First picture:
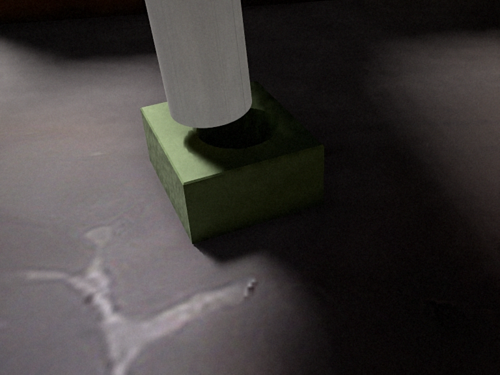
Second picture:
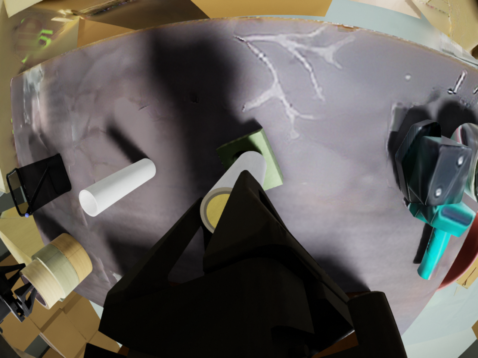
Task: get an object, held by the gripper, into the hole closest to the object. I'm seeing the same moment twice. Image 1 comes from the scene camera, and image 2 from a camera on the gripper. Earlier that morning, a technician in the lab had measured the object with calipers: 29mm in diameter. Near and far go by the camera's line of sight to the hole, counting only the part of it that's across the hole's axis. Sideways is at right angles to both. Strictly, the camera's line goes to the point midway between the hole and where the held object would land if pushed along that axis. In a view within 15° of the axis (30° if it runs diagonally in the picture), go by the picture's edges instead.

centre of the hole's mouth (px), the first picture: (237, 126)
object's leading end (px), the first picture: (210, 104)
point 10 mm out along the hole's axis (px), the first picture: (235, 102)
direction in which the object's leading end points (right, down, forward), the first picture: [0.10, 0.77, 0.63]
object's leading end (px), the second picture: (251, 165)
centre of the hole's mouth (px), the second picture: (244, 164)
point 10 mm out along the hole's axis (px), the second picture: (242, 167)
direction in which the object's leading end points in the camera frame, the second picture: [0.16, -0.28, 0.95]
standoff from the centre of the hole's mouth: 10.6 mm
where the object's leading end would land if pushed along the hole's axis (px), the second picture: (253, 162)
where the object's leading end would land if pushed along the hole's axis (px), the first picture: (213, 131)

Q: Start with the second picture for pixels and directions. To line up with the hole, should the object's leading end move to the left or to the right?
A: left

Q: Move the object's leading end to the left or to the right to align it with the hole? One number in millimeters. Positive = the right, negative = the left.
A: -6.3

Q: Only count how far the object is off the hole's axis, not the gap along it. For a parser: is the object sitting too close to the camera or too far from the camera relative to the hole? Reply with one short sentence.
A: It is too close to the camera.

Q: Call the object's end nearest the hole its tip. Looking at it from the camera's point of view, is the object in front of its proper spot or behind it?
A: front

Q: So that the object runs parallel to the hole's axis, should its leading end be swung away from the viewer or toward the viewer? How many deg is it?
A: toward, 4.5°

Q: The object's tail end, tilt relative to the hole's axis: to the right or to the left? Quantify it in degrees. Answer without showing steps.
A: 0.0°

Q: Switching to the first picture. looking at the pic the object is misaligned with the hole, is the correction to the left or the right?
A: to the right

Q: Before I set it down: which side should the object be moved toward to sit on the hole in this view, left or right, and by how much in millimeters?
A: Right, 8.7 millimeters

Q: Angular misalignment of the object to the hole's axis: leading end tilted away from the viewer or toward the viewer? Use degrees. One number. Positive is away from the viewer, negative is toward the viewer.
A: +3.6

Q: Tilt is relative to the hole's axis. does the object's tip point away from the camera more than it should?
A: yes
